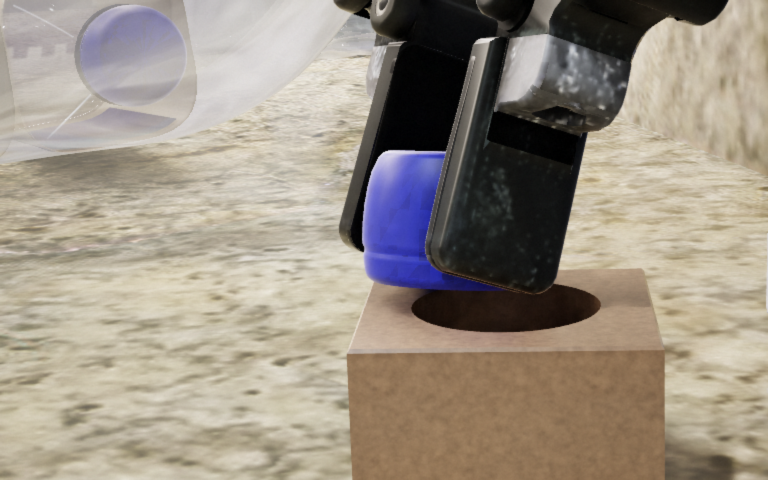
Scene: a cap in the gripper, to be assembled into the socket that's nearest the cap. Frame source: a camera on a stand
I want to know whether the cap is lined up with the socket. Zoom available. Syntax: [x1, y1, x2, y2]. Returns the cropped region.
[180, 10, 650, 480]
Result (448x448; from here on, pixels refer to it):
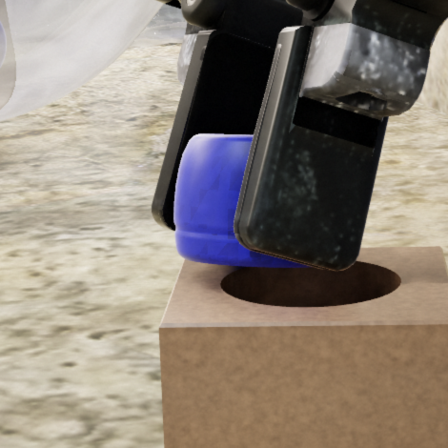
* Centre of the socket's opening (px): (310, 281)
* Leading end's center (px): (259, 261)
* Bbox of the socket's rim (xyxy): [220, 258, 400, 307]
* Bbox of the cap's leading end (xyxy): [177, 253, 342, 271]
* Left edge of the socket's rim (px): (220, 283)
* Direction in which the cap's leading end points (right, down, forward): [-0.02, 1.00, 0.08]
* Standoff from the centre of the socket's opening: 0.0032 m
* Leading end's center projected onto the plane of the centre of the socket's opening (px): (260, 278)
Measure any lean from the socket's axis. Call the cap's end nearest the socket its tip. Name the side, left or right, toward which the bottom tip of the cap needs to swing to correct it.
right
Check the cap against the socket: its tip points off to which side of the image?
Left
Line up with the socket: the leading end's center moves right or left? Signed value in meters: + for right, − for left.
0.0090
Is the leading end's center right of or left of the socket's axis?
Left
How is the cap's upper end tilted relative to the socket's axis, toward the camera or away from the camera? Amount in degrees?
9° away
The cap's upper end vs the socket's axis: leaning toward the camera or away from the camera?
Away
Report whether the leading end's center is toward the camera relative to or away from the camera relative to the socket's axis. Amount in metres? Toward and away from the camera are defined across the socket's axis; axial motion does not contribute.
0.0026 m away
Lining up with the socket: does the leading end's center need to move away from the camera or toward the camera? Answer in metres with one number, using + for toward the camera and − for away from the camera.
0.0026
